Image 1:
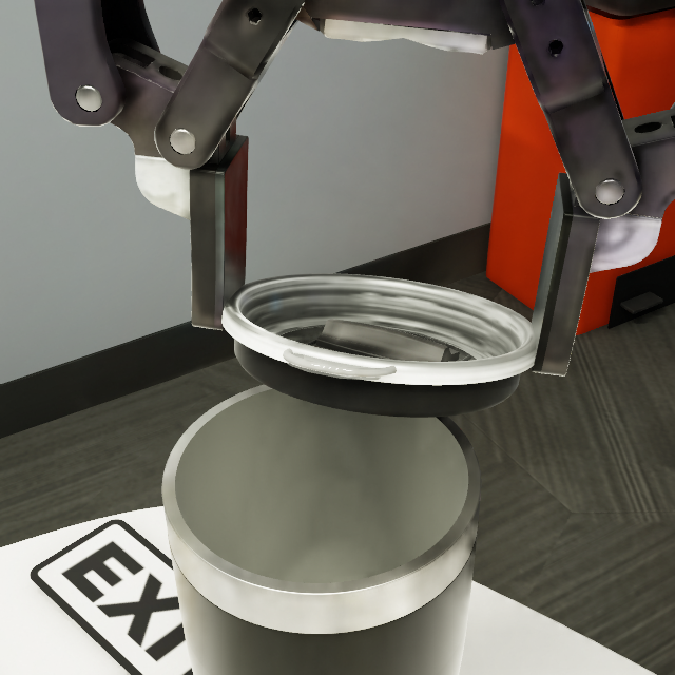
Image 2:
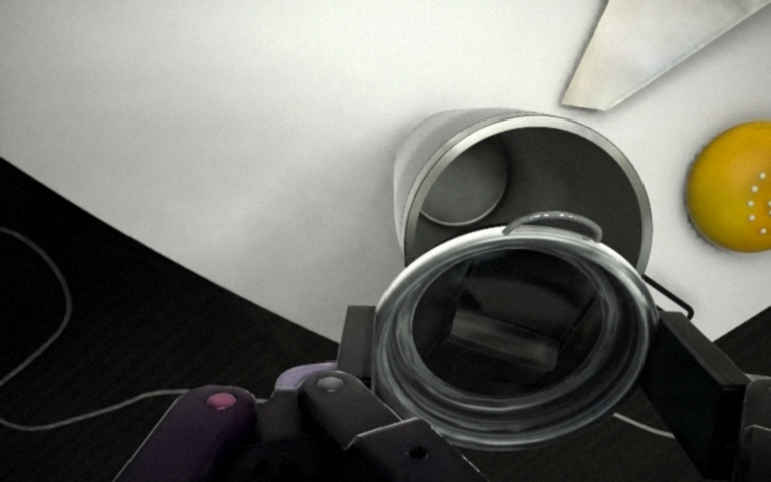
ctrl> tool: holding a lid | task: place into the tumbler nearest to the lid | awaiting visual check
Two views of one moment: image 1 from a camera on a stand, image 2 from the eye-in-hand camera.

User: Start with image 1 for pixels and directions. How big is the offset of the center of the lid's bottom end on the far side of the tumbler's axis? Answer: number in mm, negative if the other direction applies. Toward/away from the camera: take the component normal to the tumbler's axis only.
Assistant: +15.6
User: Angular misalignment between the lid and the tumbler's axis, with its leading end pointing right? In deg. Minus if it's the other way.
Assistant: -6
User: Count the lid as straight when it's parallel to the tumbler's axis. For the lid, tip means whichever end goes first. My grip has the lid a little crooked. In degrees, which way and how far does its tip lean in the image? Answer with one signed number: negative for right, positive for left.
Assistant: 6°
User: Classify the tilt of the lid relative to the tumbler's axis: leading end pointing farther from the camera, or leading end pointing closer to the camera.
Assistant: Closer
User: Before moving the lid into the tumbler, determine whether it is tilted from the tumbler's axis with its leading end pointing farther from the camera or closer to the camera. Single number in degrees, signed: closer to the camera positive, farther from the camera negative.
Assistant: +18
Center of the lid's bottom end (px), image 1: (375,364)
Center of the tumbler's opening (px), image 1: (321,470)
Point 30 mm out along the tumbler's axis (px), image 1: (319,362)
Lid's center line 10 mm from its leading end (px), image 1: (380,322)
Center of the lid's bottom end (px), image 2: (505,324)
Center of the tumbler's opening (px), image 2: (528,243)
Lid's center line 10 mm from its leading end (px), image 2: (511,350)
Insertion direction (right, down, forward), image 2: [-0.05, -0.25, 0.97]
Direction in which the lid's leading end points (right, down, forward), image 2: [0.02, -0.54, 0.84]
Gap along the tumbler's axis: 17.9 mm
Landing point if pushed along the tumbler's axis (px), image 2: (491,301)
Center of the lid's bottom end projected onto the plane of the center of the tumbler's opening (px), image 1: (374,425)
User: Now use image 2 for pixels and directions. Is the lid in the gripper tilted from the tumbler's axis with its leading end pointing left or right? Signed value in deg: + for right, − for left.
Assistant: +4
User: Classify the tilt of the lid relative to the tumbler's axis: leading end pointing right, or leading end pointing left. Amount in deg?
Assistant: Right, 4 degrees
